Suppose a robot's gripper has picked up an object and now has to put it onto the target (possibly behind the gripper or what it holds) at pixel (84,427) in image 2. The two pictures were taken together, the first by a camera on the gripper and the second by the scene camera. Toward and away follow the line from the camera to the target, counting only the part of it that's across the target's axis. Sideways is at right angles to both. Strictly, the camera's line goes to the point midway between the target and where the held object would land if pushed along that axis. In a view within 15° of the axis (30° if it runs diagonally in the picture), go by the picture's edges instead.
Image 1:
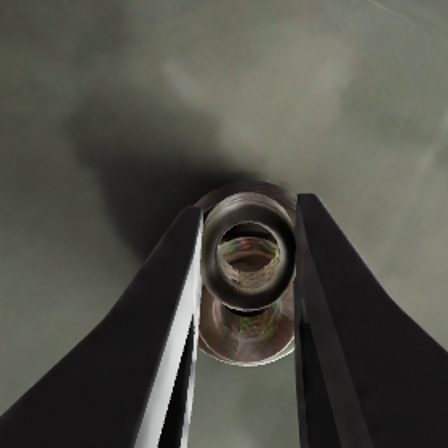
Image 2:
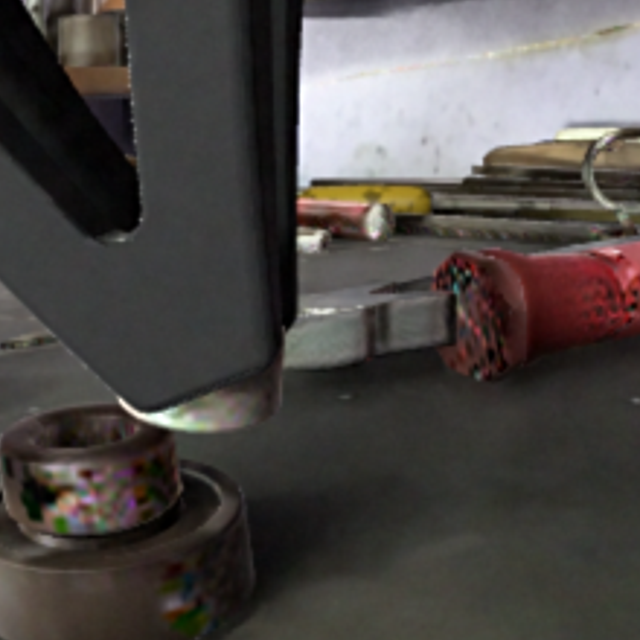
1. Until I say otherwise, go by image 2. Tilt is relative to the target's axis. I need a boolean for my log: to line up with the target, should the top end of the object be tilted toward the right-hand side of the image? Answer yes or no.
no
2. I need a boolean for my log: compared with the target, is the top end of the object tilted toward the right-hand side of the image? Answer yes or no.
yes
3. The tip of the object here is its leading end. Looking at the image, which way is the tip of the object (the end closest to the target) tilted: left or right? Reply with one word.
left
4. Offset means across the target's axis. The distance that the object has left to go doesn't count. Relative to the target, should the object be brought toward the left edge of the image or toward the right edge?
It should be brought toward the left edge.
